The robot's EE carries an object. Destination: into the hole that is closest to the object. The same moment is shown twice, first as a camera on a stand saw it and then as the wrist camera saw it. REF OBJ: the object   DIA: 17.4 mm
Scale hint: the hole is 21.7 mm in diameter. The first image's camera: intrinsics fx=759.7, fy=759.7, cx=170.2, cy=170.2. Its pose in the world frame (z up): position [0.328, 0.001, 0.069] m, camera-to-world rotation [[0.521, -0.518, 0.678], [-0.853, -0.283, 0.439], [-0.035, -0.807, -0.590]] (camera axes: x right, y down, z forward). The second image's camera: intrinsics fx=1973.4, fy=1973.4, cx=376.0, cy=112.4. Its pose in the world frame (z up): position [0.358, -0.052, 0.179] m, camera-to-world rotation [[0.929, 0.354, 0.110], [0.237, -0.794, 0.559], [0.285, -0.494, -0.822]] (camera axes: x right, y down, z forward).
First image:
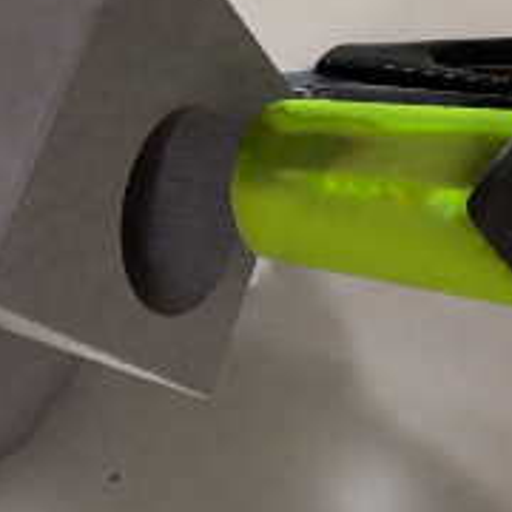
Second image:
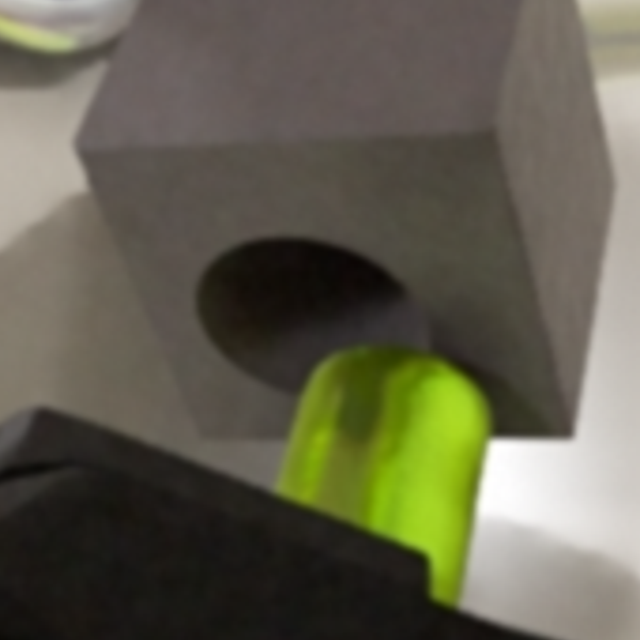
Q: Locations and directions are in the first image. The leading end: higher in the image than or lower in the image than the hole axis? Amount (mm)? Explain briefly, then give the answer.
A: Leading end at (267, 178), hole at (189, 210)
Gap along the axis ≈ 3.2 mm
Pushed straight in, it lands at (242, 174)
Its miss has a component of 43.4 px up in the image
Scale that way ≈ 9.43 px/mm
Offset = 43.4 / 9.43 = 4.6 mm
Final answer: 4.6 mm higher

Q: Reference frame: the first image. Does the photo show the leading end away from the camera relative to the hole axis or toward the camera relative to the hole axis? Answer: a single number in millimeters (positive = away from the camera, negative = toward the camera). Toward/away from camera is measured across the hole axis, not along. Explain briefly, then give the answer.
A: The first image: leading end at (267, 178), hole at (189, 210)
The second image: leading end at (400, 402), hole at (310, 322)
Let g be the gap along the axis, d the offset away from the first image's camera, and s the offset downward in the first image
s ≈ -4.6 mm
In the first image it looks 7.8 mm out along the axis: 0.83 g + 0.55 d + 0.02 s = 7.8
In the second image it looks 9.9 mm across the axis (right is positive): 0.72 d - 0.7 s = 9.9
Solving: g = 3.4 mm, d = 9.3 mm
Final answer: 9.3
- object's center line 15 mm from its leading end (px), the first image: (403, 195)
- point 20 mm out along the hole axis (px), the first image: (381, 244)
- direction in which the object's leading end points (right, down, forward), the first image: [-0.80, -0.10, 0.59]
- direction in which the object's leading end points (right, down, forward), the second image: [0.19, -0.65, 0.74]
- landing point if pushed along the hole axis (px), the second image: (407, 376)

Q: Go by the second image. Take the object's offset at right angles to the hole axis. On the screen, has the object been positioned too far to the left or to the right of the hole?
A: It has been positioned too far to the right.

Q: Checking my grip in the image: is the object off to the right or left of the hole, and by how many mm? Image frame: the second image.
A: Right, 9.8 mm

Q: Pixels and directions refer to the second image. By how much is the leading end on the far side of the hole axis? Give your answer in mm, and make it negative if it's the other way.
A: 3.6

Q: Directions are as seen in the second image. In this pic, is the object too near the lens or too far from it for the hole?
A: Too far
